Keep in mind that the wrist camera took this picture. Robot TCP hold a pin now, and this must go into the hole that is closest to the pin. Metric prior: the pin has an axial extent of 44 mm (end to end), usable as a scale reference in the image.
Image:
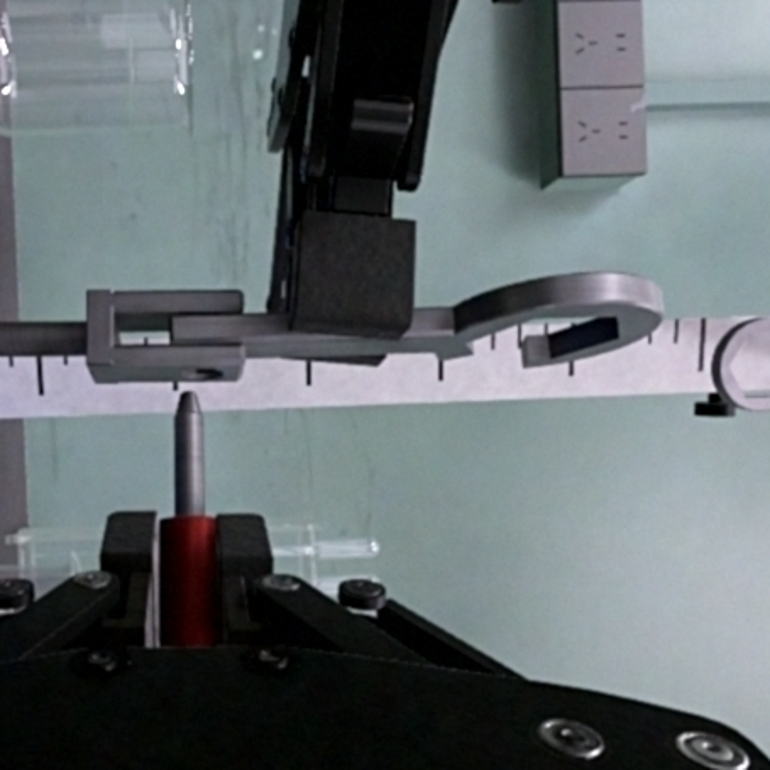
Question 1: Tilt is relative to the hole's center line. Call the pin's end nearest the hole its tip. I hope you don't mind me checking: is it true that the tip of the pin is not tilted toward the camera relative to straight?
Yes
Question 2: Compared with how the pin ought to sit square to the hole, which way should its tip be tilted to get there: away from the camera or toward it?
Toward it
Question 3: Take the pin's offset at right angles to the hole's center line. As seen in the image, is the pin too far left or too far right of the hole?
Too far left
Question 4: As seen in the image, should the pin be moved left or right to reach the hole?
Right
